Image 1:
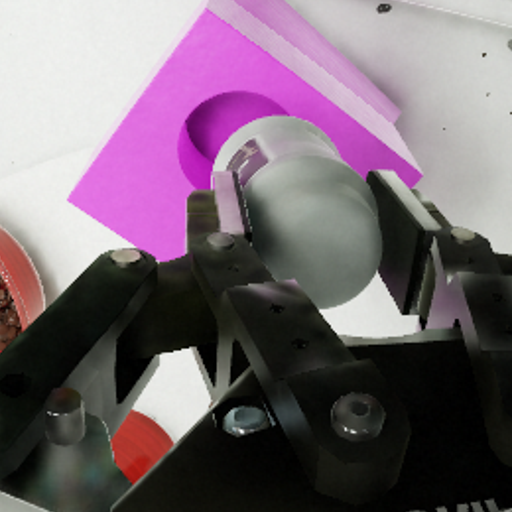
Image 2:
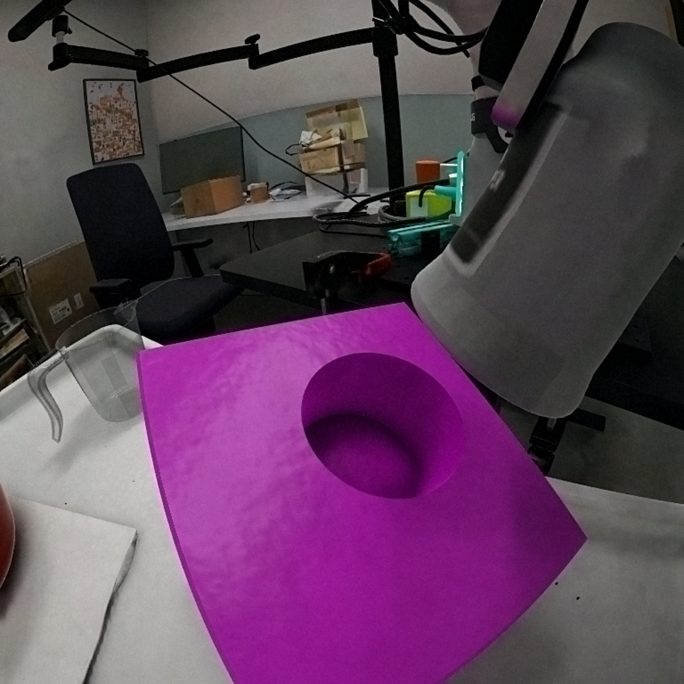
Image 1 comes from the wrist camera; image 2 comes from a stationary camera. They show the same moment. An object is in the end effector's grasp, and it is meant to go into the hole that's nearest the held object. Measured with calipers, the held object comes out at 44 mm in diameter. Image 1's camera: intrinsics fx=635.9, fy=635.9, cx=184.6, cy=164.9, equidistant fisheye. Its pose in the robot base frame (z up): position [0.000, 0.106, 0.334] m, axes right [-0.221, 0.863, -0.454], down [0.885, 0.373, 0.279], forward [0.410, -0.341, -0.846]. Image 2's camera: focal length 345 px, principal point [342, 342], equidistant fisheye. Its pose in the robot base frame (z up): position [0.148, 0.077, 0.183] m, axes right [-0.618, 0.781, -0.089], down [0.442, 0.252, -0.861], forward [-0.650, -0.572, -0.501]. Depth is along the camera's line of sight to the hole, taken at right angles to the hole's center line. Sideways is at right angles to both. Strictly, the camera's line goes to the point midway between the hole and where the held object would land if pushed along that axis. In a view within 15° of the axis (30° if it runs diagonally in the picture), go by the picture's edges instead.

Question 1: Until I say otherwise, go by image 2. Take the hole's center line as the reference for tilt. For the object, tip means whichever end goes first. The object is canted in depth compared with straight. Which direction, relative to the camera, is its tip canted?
Toward the camera
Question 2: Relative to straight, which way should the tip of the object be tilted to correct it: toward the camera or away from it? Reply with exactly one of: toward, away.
away
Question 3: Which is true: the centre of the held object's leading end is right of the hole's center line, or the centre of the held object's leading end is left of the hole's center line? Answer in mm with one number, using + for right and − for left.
12.1
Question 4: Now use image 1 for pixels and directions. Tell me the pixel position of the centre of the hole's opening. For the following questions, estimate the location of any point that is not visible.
[239, 150]
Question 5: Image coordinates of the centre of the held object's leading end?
[277, 181]
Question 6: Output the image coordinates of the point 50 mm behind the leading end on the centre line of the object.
[308, 229]
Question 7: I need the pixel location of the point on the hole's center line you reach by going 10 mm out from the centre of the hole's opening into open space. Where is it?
[239, 160]
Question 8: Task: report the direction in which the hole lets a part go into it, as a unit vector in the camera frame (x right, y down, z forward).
[0.08, -0.40, 0.91]
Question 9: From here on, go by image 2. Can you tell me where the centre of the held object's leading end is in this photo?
[497, 341]
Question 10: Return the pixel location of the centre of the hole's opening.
[388, 416]
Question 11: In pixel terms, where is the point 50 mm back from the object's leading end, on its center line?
[623, 140]
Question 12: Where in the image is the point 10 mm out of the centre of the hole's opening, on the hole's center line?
[400, 395]
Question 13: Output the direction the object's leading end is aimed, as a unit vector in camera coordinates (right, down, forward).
[-0.38, 0.74, 0.55]
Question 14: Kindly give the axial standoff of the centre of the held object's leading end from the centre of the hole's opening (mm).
34.7 mm
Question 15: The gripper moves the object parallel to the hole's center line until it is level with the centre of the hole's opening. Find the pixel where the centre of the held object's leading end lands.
[432, 428]
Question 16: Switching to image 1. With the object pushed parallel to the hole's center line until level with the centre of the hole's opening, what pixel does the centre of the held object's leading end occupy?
[273, 142]
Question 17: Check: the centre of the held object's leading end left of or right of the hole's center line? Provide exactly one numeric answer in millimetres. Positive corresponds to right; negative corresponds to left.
13.1
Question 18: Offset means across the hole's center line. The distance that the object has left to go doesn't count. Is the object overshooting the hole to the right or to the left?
right
